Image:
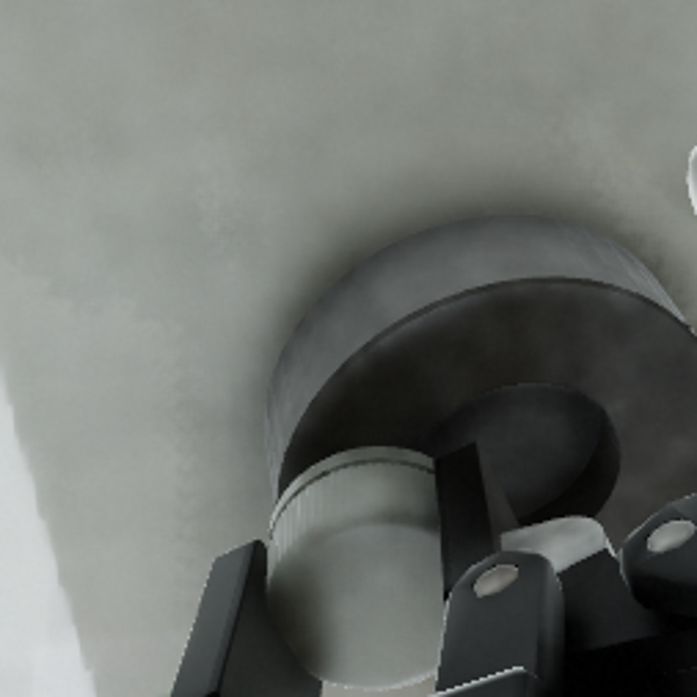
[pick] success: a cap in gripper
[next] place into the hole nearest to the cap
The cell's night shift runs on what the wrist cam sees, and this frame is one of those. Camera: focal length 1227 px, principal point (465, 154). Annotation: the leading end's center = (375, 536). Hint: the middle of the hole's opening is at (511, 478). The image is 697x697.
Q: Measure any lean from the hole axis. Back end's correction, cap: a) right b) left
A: a
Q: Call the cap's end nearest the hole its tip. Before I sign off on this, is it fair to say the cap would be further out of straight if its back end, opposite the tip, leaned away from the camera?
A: No
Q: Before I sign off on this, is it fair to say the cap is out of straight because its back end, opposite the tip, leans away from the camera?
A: No
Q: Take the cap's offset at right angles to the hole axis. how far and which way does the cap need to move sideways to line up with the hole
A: 22 mm right
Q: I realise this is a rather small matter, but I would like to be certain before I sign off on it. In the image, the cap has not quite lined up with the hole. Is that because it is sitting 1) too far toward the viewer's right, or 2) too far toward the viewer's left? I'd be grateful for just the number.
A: 2
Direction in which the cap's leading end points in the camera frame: [-0.10, -0.34, 0.94]
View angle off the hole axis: 44°
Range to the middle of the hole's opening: 19.2 cm
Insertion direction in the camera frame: [-0.24, -0.44, 0.87]
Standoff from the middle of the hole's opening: 0.6 cm
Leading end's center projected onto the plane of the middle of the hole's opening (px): (369, 509)
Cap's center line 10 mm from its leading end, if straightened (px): (389, 588)
